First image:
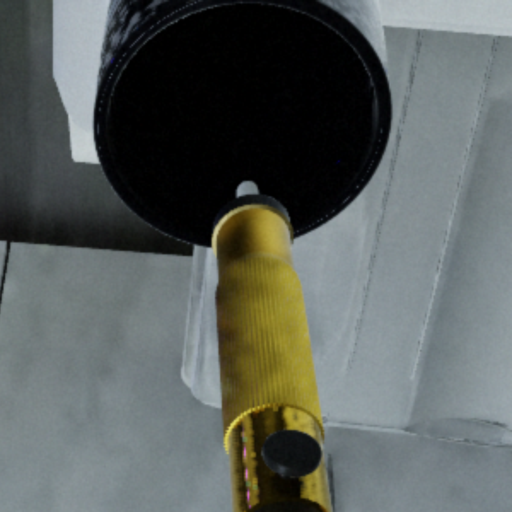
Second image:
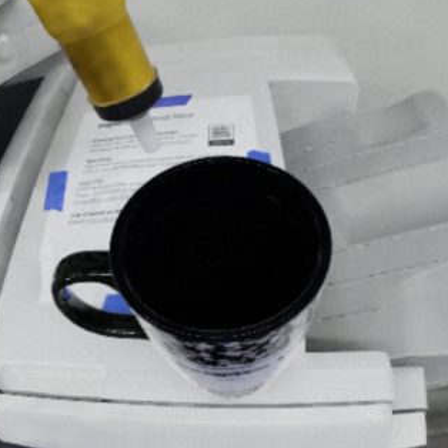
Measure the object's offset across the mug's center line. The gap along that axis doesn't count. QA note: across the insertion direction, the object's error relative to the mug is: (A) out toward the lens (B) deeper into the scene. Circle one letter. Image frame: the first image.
A

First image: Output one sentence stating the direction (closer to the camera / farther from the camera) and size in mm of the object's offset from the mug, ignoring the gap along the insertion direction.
The object is 15.3 mm closer to the camera.

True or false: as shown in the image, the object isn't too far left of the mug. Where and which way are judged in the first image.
True

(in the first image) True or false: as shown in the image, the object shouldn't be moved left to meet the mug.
False

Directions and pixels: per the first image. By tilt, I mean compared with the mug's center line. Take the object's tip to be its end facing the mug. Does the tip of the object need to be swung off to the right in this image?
Yes.

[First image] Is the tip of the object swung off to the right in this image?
No.

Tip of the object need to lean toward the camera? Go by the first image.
Yes

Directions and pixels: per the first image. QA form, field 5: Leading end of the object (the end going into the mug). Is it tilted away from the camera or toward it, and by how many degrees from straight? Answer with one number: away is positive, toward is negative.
8°
